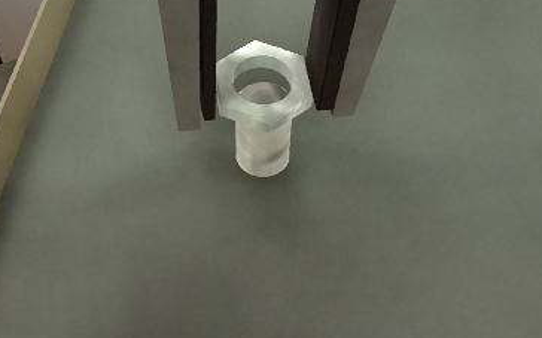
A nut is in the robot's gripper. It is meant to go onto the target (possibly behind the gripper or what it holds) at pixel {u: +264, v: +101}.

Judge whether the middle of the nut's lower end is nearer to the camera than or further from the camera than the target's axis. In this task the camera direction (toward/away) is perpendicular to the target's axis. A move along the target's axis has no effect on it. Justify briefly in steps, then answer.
Lower end at (261, 91), target at (264, 101)
Gap along the axis ≈ 1.9 mm
Pushed straight on, it lands at (261, 97)
Its miss has a component of 3.6 px further from the camera
Scale that way ≈ 4.0 px/mm
Offset = 3.6 / 4.0 = 0.9 mm
Final answer: Further
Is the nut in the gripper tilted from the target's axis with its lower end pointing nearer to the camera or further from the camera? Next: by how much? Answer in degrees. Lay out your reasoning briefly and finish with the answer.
Lower end at (261, 91)
10 mm back along its center line: (264, 57)
If it were straight, that would be at (262, 53)
The difference has a component of 3.2 px nearer to the camera
At about 4.11 px/mm, that's 3.2 / 4.11 = 0.8 mm
Its top leans asin(0.8 / 10) = 5° that way, so its lower end points further from the camera
Final answer: 5° further
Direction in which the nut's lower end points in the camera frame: [-0.02, 0.51, 0.86]
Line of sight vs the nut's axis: 37°
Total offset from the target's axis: 1.0 mm
